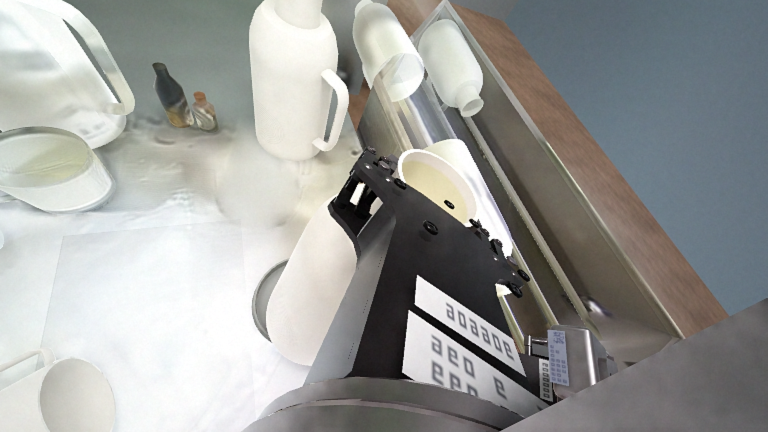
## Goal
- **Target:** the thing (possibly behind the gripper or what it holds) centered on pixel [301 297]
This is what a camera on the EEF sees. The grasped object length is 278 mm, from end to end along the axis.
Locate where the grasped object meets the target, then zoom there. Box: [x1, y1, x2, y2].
[150, 70, 510, 430]
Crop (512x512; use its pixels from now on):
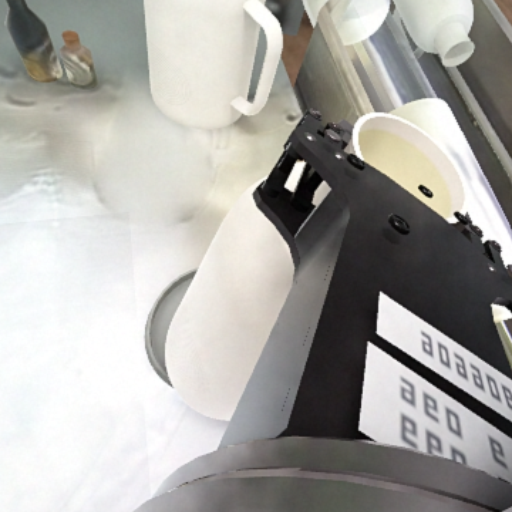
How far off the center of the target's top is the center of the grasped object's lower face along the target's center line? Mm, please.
Unclear when looking along the axis: about 0 to 33 mm. A side view would settle it.
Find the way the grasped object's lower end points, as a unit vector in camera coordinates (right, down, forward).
[-0.46, 0.55, 0.69]
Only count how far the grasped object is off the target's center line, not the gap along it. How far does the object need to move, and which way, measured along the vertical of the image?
20.7 mm toward the top
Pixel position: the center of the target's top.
(214, 322)
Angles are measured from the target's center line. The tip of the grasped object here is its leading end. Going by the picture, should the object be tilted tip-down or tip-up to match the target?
tip-up
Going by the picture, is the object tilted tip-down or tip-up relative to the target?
tip-down
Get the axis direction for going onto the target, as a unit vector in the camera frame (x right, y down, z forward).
[-0.35, 0.45, 0.82]
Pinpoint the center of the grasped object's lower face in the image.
(237, 343)
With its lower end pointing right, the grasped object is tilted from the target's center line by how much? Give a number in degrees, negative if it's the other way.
-7
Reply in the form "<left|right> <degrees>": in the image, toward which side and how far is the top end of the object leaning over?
right 7
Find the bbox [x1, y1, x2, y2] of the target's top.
[146, 264, 274, 391]
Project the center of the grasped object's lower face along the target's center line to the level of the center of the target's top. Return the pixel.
(235, 345)
